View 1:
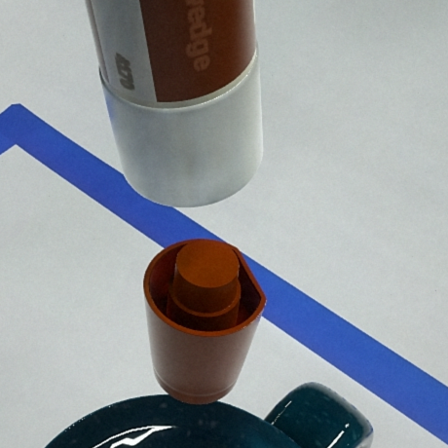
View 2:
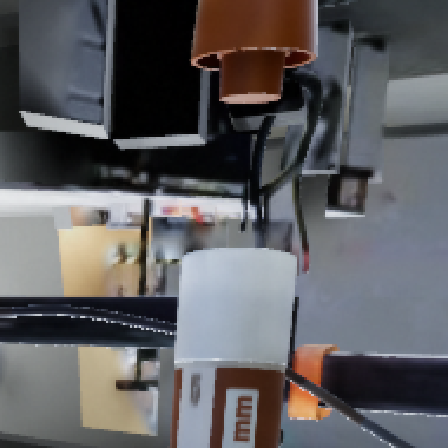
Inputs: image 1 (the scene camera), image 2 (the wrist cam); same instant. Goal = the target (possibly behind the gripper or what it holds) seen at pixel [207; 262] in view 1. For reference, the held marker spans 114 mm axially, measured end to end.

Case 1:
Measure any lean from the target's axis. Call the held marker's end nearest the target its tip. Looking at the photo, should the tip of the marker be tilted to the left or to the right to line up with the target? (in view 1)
To the left.
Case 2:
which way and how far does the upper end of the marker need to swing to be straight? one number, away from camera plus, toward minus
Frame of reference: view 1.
+5°
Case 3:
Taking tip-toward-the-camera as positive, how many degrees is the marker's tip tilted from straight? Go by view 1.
-5 degrees
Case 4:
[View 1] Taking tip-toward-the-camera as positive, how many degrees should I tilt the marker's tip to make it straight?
5 degrees
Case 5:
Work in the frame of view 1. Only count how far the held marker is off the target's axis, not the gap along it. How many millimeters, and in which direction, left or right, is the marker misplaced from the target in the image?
3.7 mm, left
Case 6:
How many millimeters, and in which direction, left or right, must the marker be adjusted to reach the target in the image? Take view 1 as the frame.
3.7 mm, right
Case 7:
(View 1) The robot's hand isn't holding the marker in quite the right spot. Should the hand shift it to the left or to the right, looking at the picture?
It should shift it to the right.
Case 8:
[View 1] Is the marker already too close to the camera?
Yes
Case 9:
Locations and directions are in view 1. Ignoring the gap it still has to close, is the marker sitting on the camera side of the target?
Yes
